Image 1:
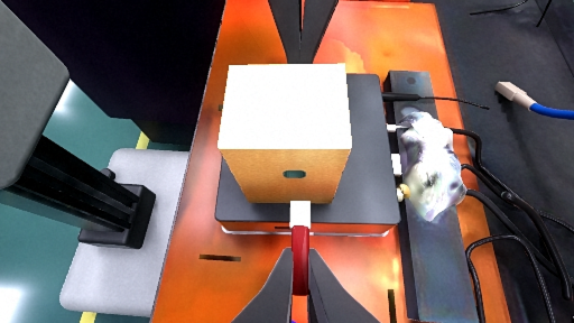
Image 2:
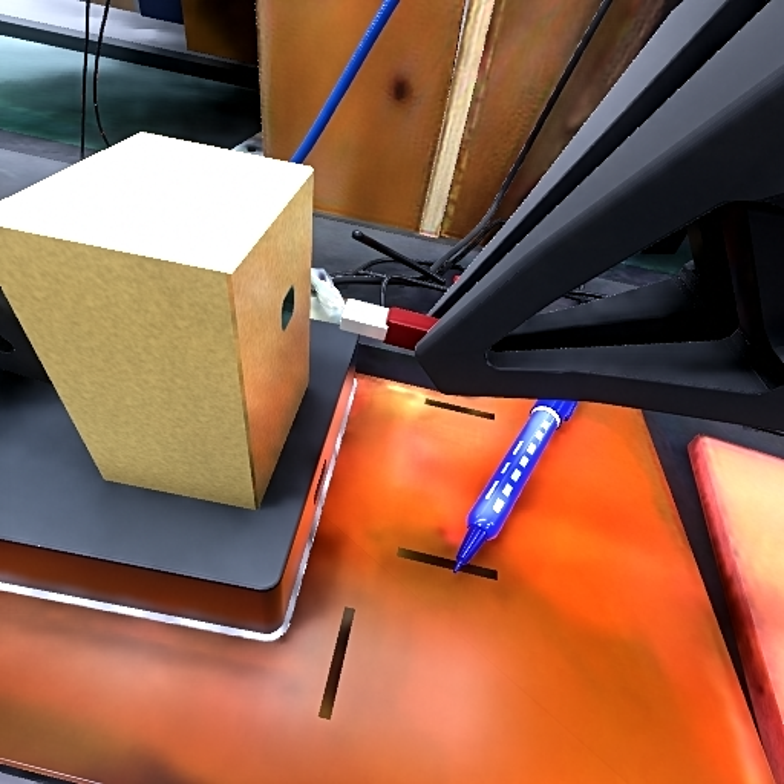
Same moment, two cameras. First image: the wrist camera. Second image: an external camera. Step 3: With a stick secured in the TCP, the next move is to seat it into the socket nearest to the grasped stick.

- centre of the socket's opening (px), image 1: (294, 174)
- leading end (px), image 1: (300, 202)
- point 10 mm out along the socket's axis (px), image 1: (294, 197)
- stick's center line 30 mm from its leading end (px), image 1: (300, 283)
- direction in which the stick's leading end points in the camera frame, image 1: [0.02, -0.93, 0.37]
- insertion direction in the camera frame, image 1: [0.02, -0.90, 0.43]
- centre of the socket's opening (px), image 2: (288, 308)
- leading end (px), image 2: (343, 313)
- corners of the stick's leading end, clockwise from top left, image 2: (348, 297), (346, 310), (338, 329), (341, 316)
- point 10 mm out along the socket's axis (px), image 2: (332, 317)
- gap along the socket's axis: 0.0121 m
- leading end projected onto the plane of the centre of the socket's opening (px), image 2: (291, 302)
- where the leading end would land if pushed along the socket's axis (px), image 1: (300, 174)

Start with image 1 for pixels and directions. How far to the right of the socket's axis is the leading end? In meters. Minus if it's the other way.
+0.0024

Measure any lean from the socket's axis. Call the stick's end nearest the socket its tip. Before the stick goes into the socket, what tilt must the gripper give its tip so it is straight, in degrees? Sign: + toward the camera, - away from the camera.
-4°

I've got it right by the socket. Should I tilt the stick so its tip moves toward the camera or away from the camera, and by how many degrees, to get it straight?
Tip away from the camera, 4°

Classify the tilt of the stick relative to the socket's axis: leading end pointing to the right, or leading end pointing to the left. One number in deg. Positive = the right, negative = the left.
0

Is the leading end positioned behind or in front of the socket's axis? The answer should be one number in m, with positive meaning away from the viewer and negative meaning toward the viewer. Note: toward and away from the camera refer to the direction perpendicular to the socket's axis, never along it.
+0.0001

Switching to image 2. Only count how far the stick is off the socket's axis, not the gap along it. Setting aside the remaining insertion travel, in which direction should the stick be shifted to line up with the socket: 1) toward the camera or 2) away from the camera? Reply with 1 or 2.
1

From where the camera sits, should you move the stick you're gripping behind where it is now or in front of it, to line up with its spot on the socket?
In front
